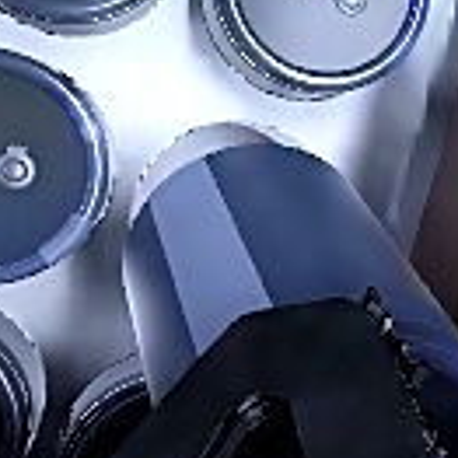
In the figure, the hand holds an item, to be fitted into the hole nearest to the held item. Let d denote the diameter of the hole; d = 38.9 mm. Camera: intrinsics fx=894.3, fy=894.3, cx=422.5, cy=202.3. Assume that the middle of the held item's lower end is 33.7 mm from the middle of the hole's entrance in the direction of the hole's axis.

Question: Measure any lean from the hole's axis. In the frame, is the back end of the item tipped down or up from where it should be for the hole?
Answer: down
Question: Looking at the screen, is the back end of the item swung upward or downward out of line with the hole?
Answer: downward
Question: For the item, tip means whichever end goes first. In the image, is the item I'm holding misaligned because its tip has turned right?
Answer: No
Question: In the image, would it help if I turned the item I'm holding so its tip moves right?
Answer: Yes
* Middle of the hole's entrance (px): (238, 224)
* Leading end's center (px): (248, 251)
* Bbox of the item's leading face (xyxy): [122, 140, 364, 351]
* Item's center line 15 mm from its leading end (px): (273, 304)
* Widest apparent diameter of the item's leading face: 249 px
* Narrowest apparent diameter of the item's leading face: 203 px
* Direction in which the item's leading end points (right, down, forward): [-0.39, -0.46, 0.80]
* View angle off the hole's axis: 9 degrees
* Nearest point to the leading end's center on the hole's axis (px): (261, 247)
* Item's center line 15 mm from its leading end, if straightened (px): (261, 265)
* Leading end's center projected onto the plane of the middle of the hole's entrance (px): (227, 227)
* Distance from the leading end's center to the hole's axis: 2.1 mm
